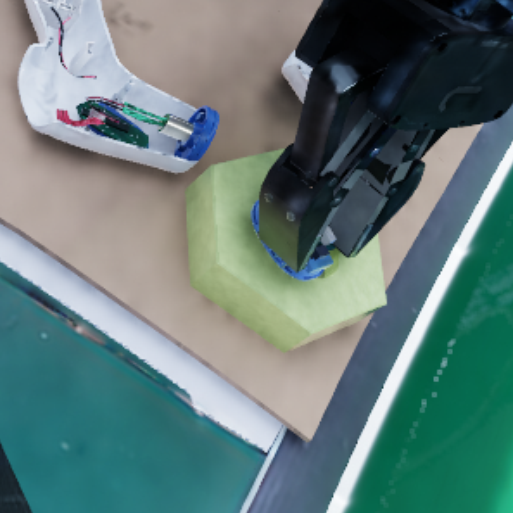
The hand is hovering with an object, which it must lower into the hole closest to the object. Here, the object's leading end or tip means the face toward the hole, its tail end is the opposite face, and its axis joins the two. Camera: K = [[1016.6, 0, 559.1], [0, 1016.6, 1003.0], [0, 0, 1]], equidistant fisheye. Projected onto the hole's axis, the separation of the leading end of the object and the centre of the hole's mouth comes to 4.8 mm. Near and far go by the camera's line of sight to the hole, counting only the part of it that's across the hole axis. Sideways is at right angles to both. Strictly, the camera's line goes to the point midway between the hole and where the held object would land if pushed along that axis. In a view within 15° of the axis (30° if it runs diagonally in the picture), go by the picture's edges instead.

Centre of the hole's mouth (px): [302, 234]
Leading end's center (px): [285, 241]
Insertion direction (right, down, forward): [-0.77, -0.03, 0.64]
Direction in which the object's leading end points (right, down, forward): [-0.76, -0.03, 0.65]
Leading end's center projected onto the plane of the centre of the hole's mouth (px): [279, 246]
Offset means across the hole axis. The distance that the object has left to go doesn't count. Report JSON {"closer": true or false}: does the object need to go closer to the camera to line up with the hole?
{"closer": false}
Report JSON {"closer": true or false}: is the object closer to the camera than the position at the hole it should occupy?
{"closer": true}
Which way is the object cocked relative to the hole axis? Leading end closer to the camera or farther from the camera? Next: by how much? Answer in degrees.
0°
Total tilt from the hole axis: 1°
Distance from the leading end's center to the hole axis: 18.2 mm
